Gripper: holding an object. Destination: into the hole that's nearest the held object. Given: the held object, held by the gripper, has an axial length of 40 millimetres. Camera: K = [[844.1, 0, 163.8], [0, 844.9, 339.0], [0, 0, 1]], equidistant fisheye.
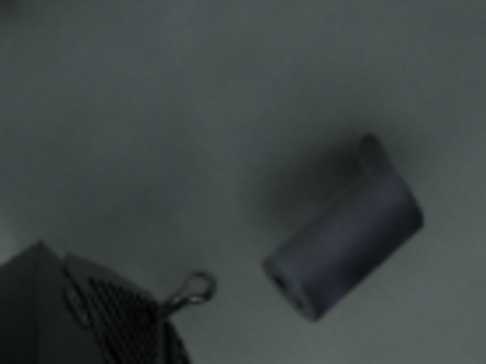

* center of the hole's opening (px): [288, 291]
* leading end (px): [213, 275]
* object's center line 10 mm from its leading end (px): [168, 306]
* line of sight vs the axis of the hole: 78°
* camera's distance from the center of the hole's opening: 15.6 cm
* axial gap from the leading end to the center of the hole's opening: 8.6 mm
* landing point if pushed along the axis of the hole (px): [248, 245]
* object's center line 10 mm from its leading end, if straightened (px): [172, 310]

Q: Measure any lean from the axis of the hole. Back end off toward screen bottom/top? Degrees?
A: Toward screen top, 6°

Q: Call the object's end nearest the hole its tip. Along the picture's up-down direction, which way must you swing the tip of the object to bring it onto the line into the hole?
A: Upward
